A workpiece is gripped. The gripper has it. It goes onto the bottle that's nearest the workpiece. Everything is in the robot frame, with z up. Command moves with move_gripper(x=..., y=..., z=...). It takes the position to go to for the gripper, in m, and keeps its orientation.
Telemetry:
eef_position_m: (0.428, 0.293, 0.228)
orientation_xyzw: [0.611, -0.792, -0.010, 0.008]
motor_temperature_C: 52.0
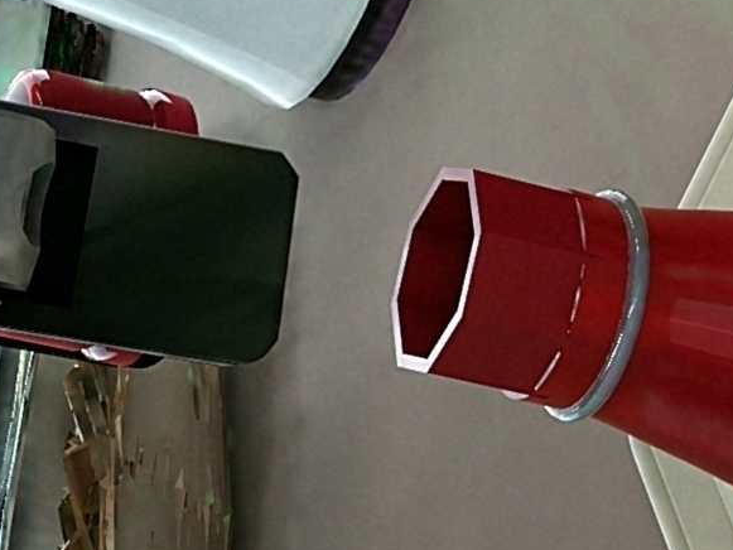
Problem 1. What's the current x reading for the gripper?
0.428 m
